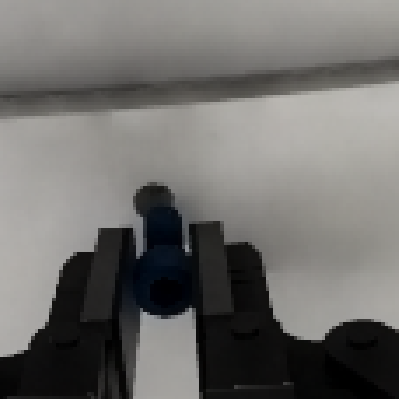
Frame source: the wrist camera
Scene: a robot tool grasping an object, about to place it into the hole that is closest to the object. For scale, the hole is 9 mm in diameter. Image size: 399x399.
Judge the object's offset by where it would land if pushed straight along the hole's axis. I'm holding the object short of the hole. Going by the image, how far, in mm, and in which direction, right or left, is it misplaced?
1.8 mm, right
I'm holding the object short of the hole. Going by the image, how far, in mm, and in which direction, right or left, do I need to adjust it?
1.8 mm, left
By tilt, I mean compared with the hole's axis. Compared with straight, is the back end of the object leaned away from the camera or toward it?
Away from the camera
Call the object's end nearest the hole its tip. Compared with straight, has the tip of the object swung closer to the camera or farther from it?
closer
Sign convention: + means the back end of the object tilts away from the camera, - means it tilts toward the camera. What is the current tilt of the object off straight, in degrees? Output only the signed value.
+4
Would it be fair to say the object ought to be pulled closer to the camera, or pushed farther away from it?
pulled
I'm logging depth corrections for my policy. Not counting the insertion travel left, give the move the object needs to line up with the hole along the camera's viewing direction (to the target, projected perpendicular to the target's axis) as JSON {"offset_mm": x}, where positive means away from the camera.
{"offset_mm": -4.1}
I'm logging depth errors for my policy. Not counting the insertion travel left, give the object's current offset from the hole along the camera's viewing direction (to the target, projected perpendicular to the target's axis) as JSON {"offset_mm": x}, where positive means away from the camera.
{"offset_mm": 4.1}
